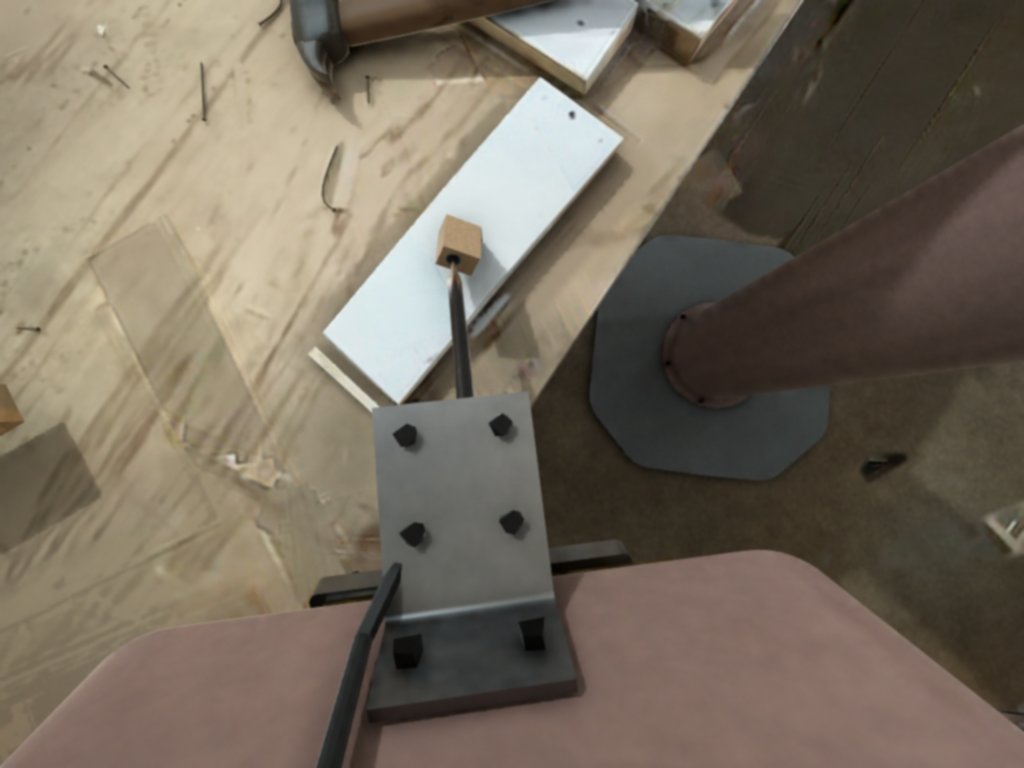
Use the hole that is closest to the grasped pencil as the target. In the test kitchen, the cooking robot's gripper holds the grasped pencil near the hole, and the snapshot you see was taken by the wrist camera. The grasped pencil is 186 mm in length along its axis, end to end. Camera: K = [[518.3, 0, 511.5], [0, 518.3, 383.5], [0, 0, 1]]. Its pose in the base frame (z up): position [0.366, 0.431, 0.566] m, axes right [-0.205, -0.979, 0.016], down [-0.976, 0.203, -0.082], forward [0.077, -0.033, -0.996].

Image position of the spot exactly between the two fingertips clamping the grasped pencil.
[473, 496]

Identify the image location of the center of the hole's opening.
[453, 259]

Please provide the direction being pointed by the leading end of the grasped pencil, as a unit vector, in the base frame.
[0.84, -0.06, -0.54]

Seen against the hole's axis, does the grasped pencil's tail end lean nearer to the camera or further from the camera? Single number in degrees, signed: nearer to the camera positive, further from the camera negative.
1

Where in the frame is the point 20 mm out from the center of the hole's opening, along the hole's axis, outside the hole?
[451, 285]

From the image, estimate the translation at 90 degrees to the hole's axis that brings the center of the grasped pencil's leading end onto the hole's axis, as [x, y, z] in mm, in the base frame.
[0.4, -0.1, 0.7]

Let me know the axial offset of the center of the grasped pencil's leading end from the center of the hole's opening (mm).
1.1 mm

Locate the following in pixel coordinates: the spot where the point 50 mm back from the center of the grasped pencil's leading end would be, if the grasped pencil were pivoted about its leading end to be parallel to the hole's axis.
[448, 331]

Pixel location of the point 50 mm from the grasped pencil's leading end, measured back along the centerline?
[459, 330]

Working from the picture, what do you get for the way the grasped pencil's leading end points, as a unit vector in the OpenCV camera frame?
[-0.13, -0.78, 0.61]

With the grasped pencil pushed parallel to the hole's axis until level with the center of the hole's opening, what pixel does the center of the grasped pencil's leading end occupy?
[453, 260]

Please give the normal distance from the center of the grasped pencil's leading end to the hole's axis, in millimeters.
0.9 mm
